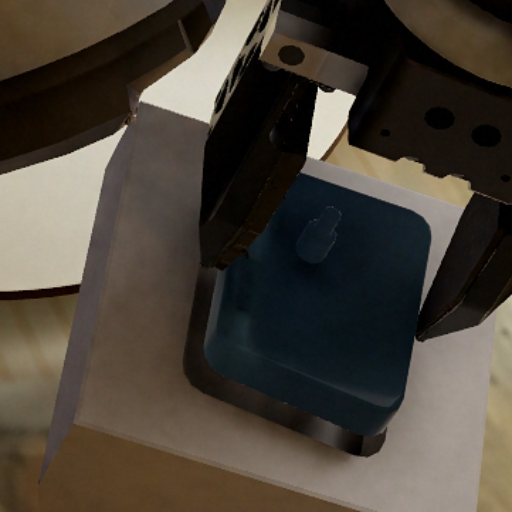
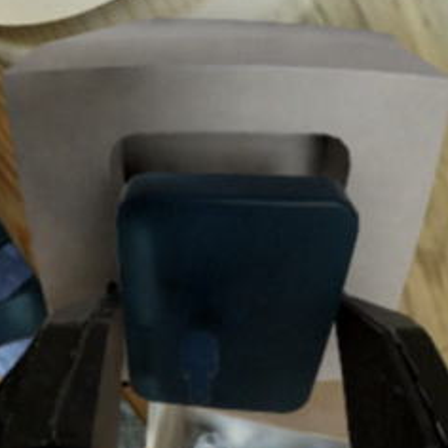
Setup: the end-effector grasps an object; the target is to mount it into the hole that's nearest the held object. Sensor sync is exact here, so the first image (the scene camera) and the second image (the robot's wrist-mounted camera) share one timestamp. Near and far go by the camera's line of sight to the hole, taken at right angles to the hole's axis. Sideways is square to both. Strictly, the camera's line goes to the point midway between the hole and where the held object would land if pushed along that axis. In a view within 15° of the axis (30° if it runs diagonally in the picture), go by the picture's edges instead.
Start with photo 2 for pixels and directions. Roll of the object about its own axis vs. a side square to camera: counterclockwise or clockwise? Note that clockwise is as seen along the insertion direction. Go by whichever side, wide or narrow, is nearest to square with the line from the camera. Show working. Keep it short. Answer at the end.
Across its leading end, its midline runs from [127, 293] to [327, 295]
Square to the camera, that would run from [129, 304] to [329, 284]
So it's rolled about 8° clockwise
Answer: clockwise
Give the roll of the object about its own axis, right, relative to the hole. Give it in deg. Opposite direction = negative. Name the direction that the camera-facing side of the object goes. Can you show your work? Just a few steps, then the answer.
Across its leading end, its midline runs from [127, 293] to [327, 295]
Matched to the hole, that would run from [127, 295] to [327, 294]
So it's rolled about 1° right
Answer: 1
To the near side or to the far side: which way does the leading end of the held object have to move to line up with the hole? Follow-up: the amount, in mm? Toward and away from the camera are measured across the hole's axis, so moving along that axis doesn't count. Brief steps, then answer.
Photo 2: leading end at [229, 295], hole at [227, 262]
Photo 1: leading end at [311, 309], hole at [301, 316]
Let g be the gap along the axis, d the offset away from photo 2's camera, and s the offset to the right in photo 2
s ≈ -0.4 mm
In photo 2 it looks 7.5 mm out along the axis: 0.6 g + 0.8 d = 7.5
In photo 1 it looks 2.4 mm out along the axis: 0.62 g - 0.7 d + 0.35 s = 2.4
Solving: g = 7.9 mm, d = 3.4 mm
Answer: 3.4 mm to the near side
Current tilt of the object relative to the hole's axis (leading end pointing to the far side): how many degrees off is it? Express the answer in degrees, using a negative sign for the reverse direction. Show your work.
Leading end at [229, 295]
30 mm back along its center line: [238, 397]
If it were straight, that would be at [237, 402]
The difference has a component of 4.9 px to the near side
At about 3.26 px/mm, that's 4.9 / 3.26 = 1.5 mm
Its tail end leans asin(1.5 / 30) = 3° that way, so its leading end points to the far side
Answer: 3
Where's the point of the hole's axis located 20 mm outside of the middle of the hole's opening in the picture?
[233, 321]
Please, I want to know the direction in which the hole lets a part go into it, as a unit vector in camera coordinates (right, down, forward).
[0.03, -0.55, 0.83]
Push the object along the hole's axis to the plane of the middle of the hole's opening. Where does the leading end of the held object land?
[227, 273]
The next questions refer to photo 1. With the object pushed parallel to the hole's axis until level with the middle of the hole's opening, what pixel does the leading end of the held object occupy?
[299, 327]
